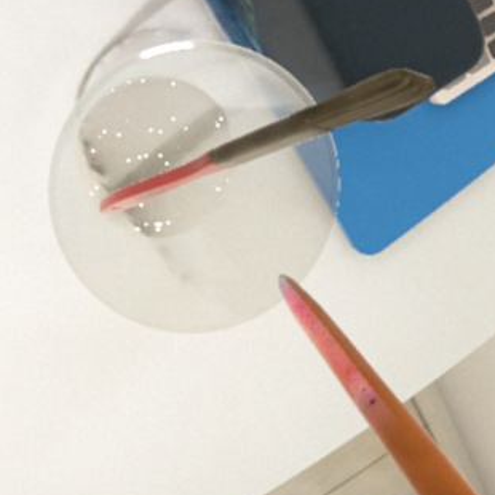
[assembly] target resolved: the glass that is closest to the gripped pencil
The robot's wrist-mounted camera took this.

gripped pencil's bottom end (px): (281, 277)
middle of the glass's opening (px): (200, 192)
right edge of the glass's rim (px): (333, 187)
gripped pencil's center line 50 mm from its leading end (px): (337, 350)
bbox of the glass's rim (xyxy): [56, 49, 332, 327]
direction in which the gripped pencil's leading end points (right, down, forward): [-0.17, -0.23, 0.96]
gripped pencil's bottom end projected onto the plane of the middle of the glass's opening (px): (281, 276)

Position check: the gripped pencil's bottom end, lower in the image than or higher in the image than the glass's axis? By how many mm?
lower, 25.8 mm

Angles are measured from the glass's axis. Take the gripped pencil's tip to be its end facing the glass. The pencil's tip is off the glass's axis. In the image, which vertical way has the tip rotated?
Up

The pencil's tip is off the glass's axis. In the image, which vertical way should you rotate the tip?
Down

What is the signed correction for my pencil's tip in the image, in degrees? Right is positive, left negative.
-4°
